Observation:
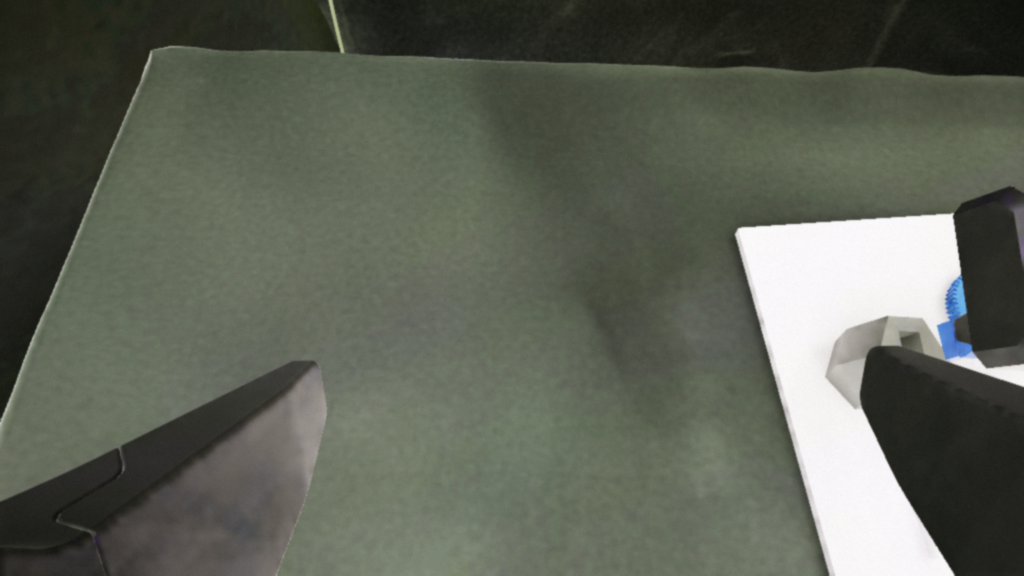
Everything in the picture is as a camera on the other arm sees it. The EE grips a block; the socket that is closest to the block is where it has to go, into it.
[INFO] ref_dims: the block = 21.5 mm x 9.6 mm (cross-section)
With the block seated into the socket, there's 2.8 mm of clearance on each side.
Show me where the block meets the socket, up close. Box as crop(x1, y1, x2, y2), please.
crop(860, 280, 970, 390)
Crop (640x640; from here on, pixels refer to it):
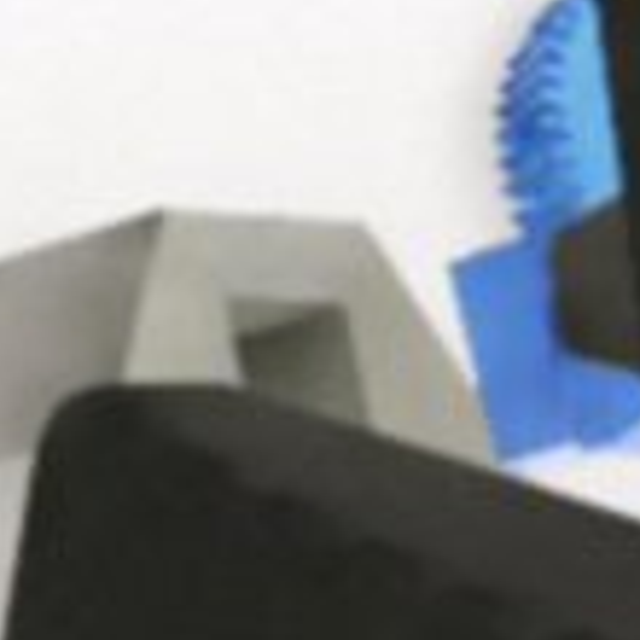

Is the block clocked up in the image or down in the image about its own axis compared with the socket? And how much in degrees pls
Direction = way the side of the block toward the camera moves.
up, 2°

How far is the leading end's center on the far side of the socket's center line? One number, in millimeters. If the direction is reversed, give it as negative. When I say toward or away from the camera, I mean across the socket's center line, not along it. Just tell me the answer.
1.3

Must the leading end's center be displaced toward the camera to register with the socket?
yes

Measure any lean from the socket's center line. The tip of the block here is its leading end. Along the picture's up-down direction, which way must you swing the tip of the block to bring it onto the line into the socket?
Upward

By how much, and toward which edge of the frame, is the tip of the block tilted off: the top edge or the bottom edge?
3° toward the bottom edge
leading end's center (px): (499, 366)
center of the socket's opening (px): (315, 440)
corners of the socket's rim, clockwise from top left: (222, 295), (345, 301), (409, 587), (284, 585)
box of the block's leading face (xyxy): [444, 262, 554, 470]
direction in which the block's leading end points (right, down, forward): [-0.33, 0.35, 0.87]
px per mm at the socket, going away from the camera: 7.8
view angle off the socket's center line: 51°
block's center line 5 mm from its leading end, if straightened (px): (549, 353)
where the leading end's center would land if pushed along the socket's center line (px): (315, 413)
